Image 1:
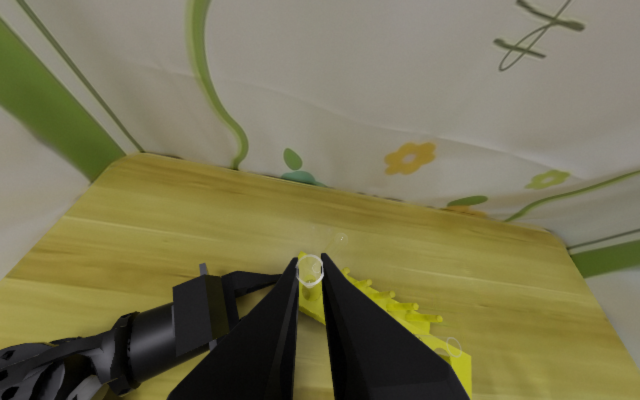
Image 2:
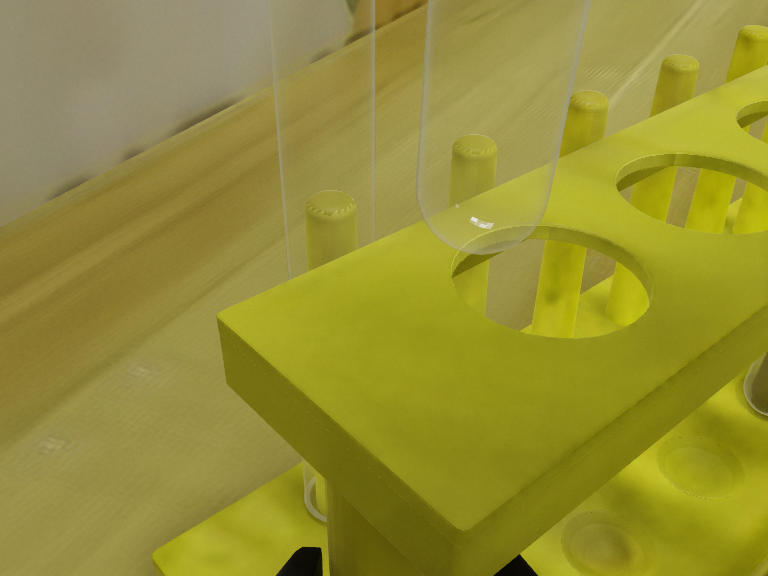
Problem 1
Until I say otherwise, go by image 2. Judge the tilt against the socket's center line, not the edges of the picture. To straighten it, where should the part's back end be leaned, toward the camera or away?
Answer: It should be leaned away from the camera.
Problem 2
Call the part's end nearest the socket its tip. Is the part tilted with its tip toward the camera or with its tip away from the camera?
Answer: It's tilted 9° with its tip away from the camera.
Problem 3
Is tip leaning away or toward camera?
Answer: away
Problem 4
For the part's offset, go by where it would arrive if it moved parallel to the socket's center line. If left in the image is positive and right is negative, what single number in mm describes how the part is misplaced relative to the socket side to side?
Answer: +8.9 mm
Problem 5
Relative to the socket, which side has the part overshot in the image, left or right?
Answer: Left
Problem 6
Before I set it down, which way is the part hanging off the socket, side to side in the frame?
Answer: Left
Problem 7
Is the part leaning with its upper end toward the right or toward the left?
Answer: Its upper end is leaning toward the right.
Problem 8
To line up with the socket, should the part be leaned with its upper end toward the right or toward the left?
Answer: Its upper end should be leaned toward the left.
